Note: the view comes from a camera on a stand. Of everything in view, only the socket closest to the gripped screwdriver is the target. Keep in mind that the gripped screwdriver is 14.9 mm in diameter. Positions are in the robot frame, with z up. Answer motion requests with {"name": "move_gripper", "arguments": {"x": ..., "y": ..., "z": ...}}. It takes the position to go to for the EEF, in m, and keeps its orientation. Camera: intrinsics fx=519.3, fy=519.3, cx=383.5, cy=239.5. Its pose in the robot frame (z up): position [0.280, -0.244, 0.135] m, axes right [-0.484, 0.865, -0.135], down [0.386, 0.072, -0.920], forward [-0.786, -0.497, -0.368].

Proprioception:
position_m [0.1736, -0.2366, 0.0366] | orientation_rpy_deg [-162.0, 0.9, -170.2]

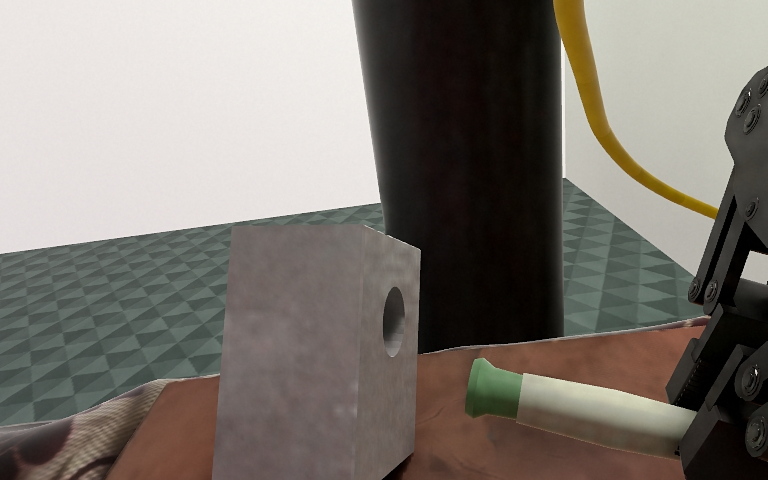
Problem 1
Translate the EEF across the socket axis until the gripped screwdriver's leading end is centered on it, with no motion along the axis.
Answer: {"name": "move_gripper", "arguments": {"x": 0.1633, "y": -0.2386, "z": 0.0476}}
